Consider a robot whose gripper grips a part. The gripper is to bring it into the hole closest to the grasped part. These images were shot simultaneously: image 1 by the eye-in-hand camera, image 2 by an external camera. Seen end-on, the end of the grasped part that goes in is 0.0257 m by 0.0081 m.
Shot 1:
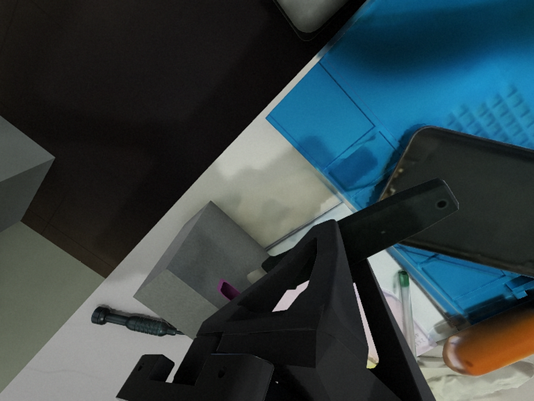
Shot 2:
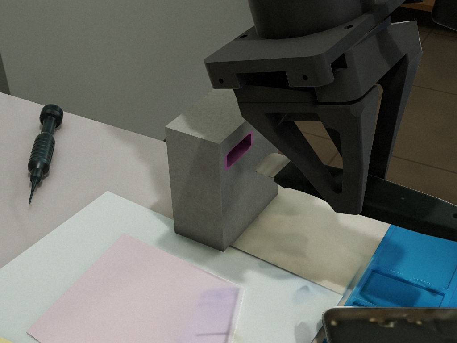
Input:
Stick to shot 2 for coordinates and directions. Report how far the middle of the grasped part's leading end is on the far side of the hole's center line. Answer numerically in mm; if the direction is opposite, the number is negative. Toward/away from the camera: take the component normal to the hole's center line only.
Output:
1
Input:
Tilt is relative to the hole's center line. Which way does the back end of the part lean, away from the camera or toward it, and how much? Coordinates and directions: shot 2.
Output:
Toward the camera, 5.8 degrees.
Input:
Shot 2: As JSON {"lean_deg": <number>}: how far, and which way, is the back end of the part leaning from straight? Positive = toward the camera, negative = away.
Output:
{"lean_deg": 5.8}
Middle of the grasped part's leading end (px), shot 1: [254, 286]
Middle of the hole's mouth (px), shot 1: [237, 298]
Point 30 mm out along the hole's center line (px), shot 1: [270, 277]
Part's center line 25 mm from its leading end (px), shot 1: [285, 271]
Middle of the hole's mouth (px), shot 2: [239, 150]
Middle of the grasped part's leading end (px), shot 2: [261, 160]
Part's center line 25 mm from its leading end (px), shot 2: [298, 173]
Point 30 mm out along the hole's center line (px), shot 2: [284, 164]
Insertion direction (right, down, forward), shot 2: [-0.85, -0.29, 0.44]
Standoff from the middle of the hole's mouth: 15 mm
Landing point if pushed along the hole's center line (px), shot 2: [238, 153]
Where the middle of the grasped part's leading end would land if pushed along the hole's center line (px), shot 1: [238, 296]
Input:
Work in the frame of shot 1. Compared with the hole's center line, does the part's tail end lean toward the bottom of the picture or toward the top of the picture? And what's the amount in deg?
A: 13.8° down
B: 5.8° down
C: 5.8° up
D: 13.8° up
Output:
B
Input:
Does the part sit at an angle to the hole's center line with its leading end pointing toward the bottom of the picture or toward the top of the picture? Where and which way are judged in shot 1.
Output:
Up
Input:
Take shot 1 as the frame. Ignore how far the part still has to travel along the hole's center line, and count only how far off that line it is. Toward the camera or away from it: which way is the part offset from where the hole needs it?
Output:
Away
